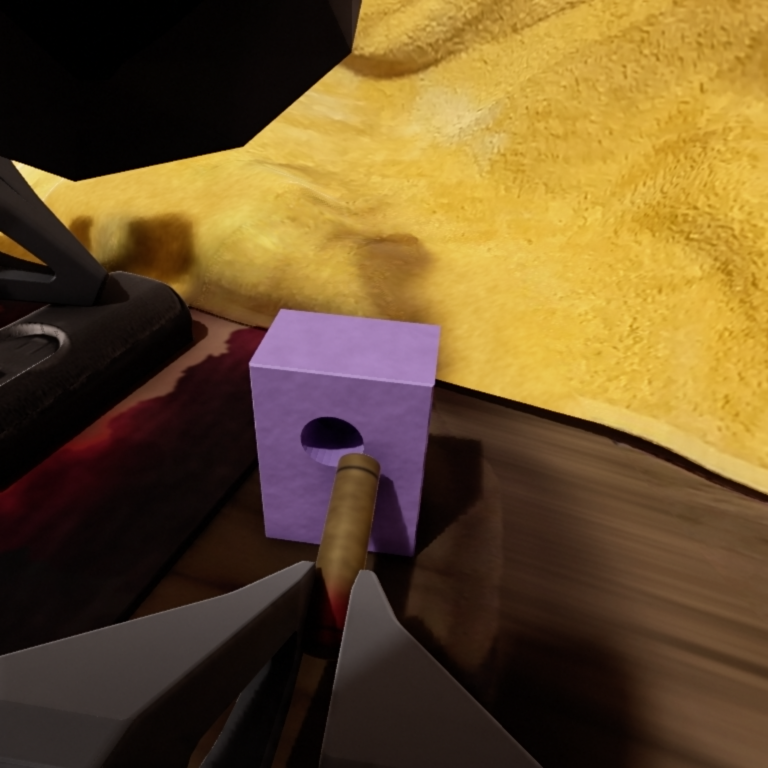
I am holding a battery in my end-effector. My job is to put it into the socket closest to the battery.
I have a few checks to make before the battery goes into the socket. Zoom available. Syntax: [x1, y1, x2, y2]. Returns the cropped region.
[270, 360, 510, 600]
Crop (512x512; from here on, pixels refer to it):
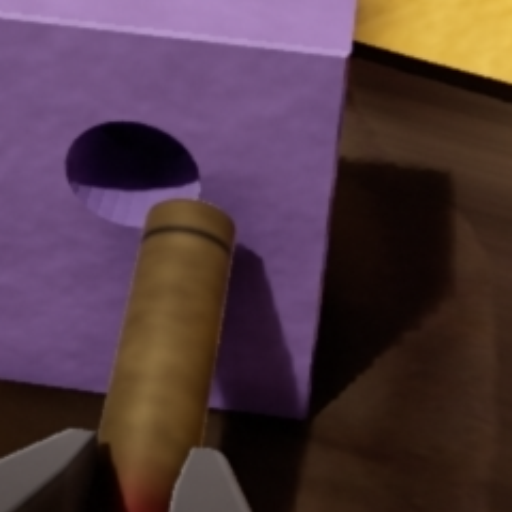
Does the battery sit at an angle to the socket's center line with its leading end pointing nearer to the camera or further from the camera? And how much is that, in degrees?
15° nearer
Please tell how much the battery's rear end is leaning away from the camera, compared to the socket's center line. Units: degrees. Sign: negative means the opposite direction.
15
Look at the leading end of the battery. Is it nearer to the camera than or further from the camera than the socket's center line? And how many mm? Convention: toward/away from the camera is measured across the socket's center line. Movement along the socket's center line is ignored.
0 mm
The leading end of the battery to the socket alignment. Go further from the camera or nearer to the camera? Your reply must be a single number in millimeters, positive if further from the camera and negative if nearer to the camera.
0
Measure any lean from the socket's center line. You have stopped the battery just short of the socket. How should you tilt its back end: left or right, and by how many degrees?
Left, 3°
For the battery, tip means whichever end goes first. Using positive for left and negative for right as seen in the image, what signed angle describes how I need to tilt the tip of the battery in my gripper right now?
-3°
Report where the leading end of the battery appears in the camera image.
[193, 212]
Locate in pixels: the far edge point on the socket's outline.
[120, 224]
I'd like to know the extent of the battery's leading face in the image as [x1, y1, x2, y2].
[149, 187, 237, 237]
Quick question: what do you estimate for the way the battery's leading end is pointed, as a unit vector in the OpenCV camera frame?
[0.13, -0.76, 0.64]
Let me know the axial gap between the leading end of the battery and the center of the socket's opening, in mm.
3
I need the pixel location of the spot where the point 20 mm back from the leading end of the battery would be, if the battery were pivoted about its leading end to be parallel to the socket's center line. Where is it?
[160, 347]
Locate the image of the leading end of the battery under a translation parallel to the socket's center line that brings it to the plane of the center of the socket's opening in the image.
[197, 195]
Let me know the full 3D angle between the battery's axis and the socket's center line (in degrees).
15
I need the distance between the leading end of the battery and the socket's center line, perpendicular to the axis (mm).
8
